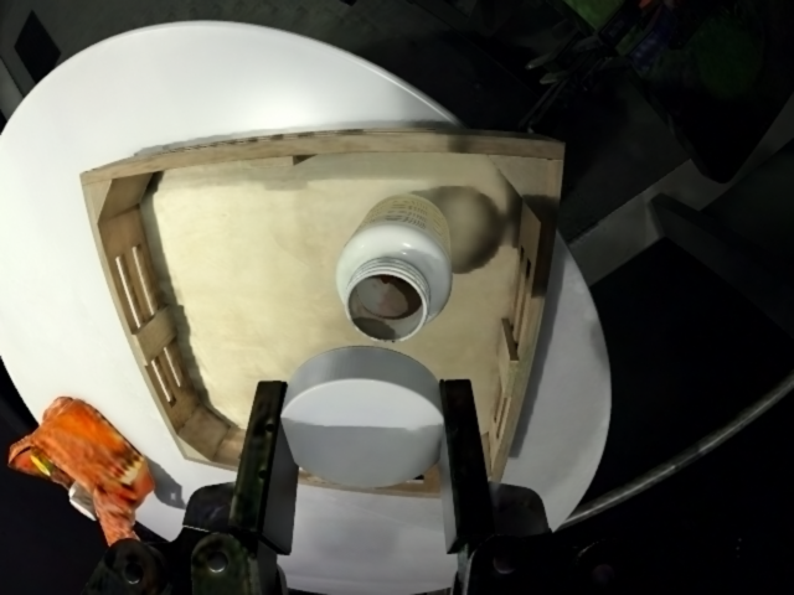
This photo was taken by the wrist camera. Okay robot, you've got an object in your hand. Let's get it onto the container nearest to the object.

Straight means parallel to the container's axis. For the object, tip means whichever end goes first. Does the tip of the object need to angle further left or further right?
Further right
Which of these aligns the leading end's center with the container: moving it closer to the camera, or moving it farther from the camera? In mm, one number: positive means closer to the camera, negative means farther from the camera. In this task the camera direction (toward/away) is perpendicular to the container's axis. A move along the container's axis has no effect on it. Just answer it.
-12.3
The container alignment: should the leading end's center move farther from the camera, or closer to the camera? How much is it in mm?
Farther, 12.3 mm
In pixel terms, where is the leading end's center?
(364, 408)
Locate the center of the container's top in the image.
(384, 308)
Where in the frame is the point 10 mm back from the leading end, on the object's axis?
(363, 439)
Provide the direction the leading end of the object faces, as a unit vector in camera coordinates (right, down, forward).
[-0.03, -0.49, 0.87]
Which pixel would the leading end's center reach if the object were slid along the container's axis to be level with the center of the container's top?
(396, 284)
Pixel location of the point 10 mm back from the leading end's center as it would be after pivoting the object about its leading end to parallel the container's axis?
(357, 438)
